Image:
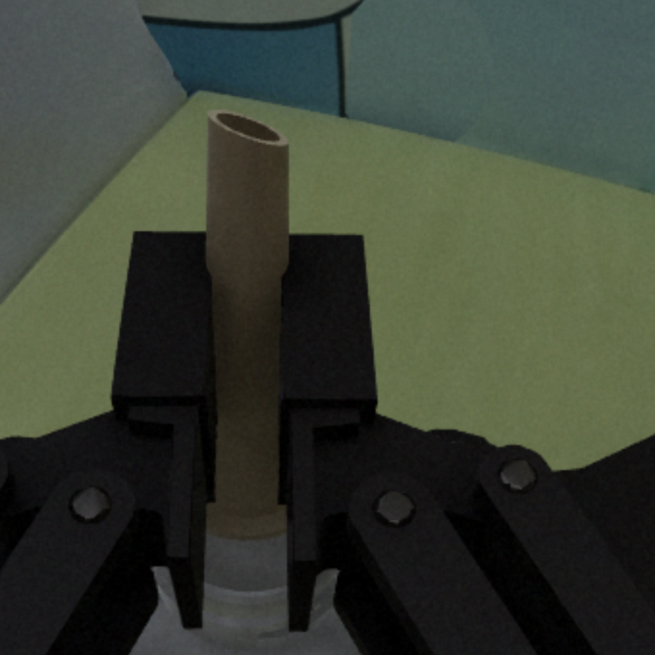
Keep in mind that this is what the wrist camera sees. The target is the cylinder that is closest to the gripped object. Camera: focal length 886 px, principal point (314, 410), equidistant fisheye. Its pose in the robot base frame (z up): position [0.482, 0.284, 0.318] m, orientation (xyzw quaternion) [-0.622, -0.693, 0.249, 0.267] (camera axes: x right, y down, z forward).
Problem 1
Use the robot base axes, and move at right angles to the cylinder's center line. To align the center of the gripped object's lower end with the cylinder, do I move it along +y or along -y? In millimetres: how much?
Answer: 1.2 mm +y
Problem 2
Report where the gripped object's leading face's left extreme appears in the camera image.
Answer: (156, 461)
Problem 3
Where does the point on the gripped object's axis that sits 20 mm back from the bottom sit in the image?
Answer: (246, 347)
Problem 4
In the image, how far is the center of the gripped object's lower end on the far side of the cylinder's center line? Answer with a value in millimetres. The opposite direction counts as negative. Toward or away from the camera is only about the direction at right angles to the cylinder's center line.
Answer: 6.5
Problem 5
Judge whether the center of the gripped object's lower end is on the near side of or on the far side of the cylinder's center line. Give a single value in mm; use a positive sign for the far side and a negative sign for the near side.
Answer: 6.5
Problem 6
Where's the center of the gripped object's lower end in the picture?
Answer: (247, 462)
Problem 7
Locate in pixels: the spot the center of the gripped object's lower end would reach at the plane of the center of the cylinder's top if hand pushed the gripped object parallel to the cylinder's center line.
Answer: (247, 468)
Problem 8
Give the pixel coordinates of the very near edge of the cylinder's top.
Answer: (249, 601)
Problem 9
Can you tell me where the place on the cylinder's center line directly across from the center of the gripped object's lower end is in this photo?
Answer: (249, 506)
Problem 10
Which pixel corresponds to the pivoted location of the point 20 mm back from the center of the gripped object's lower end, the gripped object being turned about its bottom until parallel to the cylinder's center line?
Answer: (247, 338)
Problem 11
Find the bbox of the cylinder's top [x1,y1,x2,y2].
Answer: [147, 435, 351, 600]
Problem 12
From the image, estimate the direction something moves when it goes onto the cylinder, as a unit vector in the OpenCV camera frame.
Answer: [-0.06, 0.68, 0.73]
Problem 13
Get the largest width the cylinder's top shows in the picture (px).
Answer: 203
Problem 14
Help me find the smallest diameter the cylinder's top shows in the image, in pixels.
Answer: 165
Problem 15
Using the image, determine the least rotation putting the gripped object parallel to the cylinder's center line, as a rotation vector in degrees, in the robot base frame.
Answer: [0, -4, 0]
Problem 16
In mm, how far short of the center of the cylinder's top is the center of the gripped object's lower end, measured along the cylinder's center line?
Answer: 1.2 mm
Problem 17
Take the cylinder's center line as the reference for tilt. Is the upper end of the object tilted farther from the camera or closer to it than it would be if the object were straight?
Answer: closer
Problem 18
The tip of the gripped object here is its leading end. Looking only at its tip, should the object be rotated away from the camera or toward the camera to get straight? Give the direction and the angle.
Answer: Toward the camera, 4°
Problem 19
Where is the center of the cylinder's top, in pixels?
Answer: (249, 512)
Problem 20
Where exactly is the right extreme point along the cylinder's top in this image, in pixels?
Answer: (351, 512)
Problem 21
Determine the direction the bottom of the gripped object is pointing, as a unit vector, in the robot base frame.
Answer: [-0.06, 0.00, -1.00]
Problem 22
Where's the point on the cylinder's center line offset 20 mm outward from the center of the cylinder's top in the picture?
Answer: (250, 392)
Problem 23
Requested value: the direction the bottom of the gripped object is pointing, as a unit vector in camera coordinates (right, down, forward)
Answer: [-0.06, 0.63, 0.78]
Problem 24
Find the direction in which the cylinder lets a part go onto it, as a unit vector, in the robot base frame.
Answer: [0.00, 0.00, -1.00]
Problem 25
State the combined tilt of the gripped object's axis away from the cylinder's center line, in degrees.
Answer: 4
